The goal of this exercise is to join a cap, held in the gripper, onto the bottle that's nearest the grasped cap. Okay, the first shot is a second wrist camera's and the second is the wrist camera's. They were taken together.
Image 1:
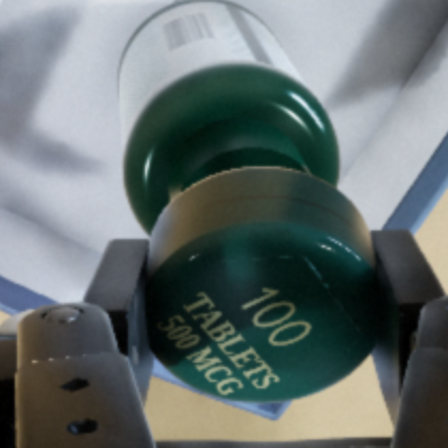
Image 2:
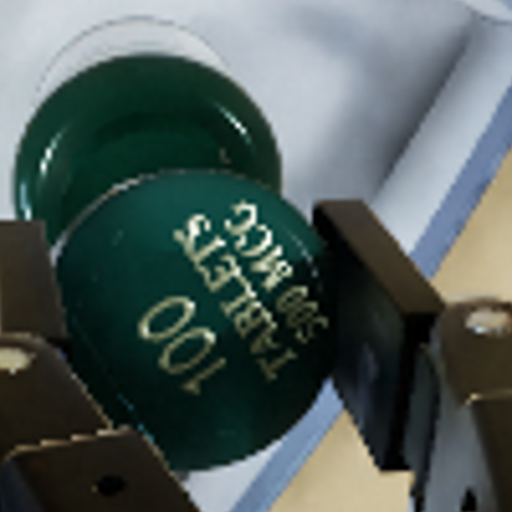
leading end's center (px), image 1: (259, 256)
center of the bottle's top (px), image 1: (248, 218)
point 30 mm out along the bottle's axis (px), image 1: (271, 286)
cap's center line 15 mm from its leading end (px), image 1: (262, 315)
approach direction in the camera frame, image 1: [-0.10, -0.42, 0.90]
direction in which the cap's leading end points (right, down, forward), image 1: [0.01, -0.62, 0.78]
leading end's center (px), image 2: (174, 311)
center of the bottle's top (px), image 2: (153, 224)
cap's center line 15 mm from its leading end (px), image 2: (193, 321)
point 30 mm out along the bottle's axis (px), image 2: (161, 276)
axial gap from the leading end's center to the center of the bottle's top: 28.9 mm
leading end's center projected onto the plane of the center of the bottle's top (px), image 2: (165, 257)
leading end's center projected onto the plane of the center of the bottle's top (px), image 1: (238, 193)
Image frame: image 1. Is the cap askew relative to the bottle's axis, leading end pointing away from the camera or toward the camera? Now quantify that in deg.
toward, 10.8°
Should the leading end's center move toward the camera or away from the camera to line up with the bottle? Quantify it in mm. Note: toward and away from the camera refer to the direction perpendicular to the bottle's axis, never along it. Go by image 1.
away, 5.9 mm
